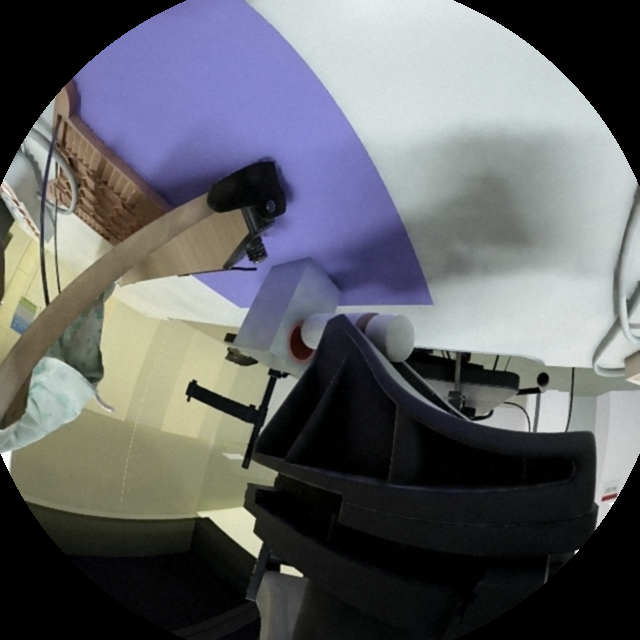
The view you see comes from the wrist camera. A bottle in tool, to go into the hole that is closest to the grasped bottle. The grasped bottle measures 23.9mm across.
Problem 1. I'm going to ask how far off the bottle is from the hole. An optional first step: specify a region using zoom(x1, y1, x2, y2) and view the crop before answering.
zoom(210, 220, 450, 460)
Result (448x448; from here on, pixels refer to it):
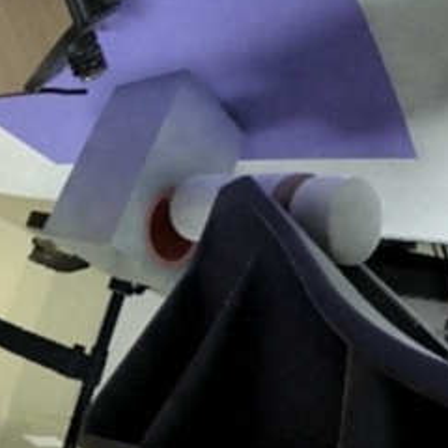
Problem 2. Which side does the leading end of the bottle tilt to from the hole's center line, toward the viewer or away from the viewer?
away
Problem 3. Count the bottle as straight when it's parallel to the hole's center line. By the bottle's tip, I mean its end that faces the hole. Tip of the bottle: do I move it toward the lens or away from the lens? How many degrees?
Toward the lens, 19°
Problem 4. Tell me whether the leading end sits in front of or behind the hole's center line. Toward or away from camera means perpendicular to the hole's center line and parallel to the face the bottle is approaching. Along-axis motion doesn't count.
behind
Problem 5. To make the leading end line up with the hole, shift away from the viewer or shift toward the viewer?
toward
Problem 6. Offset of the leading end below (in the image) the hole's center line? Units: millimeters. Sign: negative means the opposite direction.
-7.7
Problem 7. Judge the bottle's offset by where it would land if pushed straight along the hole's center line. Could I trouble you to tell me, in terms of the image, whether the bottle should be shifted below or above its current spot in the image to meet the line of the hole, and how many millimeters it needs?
Below, 7.7 mm
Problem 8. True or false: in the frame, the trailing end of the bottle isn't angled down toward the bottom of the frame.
False
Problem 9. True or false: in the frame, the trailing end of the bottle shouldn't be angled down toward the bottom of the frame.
True
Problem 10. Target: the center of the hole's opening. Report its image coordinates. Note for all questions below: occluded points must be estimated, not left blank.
(174, 227)
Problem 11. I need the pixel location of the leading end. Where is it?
(194, 208)
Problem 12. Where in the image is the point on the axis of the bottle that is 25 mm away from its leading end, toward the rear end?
(231, 211)
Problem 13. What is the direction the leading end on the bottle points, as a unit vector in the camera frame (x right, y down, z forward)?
[-0.51, 0.00, 0.86]
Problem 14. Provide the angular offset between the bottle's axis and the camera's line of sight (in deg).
29
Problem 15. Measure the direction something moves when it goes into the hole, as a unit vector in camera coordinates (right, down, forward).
[-0.77, 0.00, 0.64]
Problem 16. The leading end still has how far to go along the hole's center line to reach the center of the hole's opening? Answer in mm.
4.3 mm
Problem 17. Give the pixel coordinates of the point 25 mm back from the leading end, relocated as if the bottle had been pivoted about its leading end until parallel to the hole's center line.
(249, 210)
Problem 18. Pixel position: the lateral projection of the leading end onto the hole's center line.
(182, 228)
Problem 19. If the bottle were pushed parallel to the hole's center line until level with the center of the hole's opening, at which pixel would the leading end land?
(185, 207)
